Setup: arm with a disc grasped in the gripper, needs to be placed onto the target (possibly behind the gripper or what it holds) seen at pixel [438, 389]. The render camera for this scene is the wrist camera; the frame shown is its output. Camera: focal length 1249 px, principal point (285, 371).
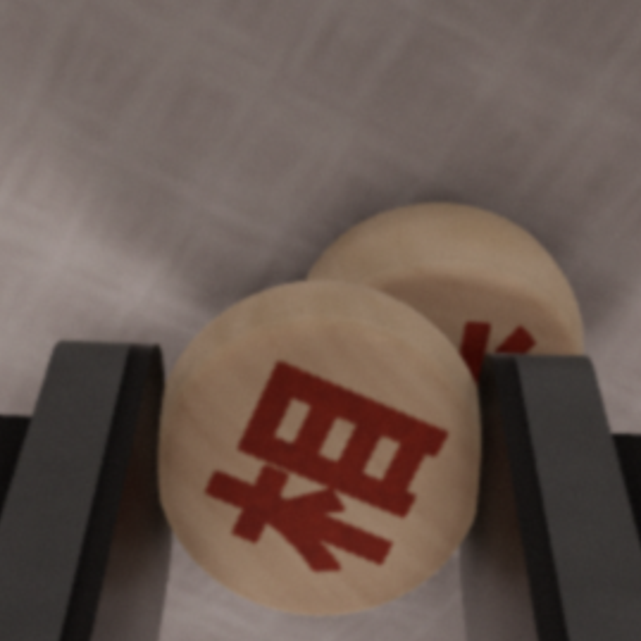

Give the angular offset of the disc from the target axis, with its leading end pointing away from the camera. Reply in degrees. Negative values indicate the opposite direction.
+18
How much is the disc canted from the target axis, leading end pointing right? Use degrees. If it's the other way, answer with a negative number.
-1
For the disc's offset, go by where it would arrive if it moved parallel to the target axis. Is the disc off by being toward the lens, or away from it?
Toward the lens, 1 mm.
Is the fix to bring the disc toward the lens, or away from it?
Away from the lens, 1 mm.
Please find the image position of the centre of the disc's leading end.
(320, 419)
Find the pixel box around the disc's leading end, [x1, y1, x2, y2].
[170, 274, 470, 553]
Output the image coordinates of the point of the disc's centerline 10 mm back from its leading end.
(319, 473)
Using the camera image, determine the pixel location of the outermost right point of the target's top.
(584, 382)
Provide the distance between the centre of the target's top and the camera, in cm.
10.2 cm
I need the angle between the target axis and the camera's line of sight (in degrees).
39
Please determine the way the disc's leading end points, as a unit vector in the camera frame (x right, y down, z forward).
[0.03, -0.34, 0.94]
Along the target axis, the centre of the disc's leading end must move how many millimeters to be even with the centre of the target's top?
5 mm
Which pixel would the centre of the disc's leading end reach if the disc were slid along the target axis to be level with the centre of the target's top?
(320, 383)
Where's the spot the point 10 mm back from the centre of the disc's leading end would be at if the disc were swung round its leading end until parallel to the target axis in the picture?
(319, 509)
